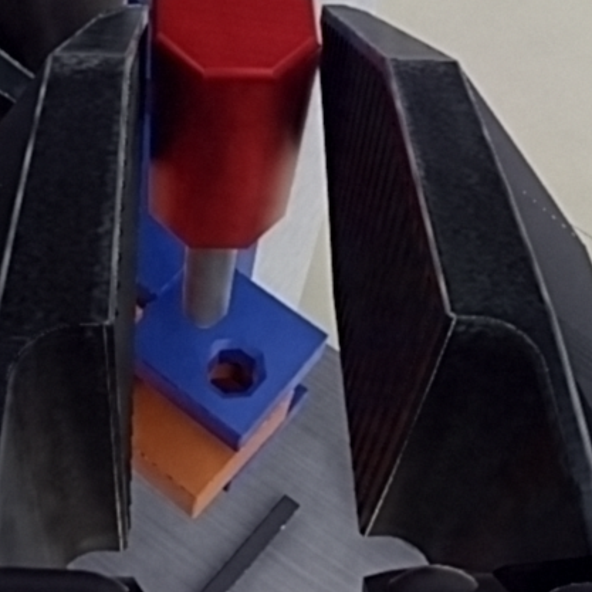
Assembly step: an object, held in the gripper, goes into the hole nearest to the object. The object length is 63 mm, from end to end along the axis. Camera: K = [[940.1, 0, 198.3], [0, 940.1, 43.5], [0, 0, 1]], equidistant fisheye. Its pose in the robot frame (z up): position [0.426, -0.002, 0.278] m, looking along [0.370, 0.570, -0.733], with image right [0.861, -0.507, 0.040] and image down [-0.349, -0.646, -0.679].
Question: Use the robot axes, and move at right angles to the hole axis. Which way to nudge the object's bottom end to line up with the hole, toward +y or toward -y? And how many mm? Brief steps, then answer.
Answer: Move to the right ≈ 5.3 mm, along [0.78, -0.62, 0.00]
Move away from the viewer ≈ -2.5 mm, along [0.62, 0.78, 0.00]
y: 5.3 × -0.62 + -2.5 × 0.78 = -5.2 mm
So: -y, 5.2 mm

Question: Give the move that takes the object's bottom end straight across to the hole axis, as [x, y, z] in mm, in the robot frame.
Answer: [2.6, -5.2, 0.0]

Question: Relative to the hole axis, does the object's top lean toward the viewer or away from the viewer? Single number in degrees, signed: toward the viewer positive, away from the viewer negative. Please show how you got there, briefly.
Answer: If it were straight, the object would be seen about 26° from end-on
It's seen about 25° from end-on
Its top leans 26 - 25 = 1° toward the viewer, so its bottom points away from the viewer
So: +1

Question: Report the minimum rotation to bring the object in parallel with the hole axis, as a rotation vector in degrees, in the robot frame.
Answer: [-1, 0, 0]

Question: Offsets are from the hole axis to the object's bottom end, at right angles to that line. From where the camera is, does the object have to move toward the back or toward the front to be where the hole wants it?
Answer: front

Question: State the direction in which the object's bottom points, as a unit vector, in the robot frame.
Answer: [0.00, 0.01, -1.00]

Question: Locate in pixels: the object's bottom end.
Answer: [203, 320]

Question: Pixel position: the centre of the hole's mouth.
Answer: [233, 367]

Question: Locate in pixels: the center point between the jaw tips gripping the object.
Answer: [223, 39]

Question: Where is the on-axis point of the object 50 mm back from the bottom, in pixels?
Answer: [226, 102]

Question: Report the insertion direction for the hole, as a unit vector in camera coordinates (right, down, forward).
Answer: [-0.04, 0.68, 0.73]

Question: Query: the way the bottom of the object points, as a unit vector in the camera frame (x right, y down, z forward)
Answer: [-0.04, 0.67, 0.74]

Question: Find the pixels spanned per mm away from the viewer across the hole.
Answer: 6.0

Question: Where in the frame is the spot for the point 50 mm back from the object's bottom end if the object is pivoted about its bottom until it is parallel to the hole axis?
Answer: [225, 97]

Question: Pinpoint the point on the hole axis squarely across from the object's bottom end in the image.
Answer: [238, 340]

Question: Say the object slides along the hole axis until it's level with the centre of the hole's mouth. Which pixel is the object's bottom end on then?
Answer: [200, 348]
